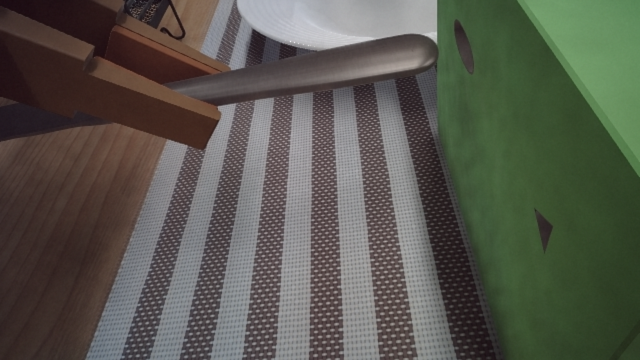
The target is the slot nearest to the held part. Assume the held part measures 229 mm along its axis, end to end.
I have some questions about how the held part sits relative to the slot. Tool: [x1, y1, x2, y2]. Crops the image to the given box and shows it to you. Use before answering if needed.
[200, 0, 530, 330]
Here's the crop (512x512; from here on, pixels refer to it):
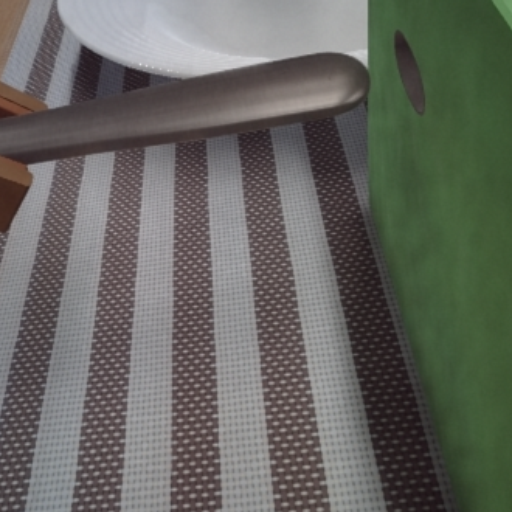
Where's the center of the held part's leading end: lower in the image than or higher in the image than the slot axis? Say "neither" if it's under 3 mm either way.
neither
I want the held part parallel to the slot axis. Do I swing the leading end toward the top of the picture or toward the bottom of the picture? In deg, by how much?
0°
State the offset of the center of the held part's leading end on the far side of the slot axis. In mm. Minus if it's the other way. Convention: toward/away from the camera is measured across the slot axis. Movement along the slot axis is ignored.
-0.6
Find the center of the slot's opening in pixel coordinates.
(408, 70)
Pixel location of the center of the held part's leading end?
(369, 75)
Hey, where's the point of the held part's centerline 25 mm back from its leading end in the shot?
(235, 99)
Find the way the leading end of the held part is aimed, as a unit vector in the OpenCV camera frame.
[0.98, -0.15, -0.12]
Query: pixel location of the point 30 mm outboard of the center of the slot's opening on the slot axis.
(246, 99)
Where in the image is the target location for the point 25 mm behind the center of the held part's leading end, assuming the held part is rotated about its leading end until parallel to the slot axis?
(235, 99)
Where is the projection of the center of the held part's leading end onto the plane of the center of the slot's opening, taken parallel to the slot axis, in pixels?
(408, 68)
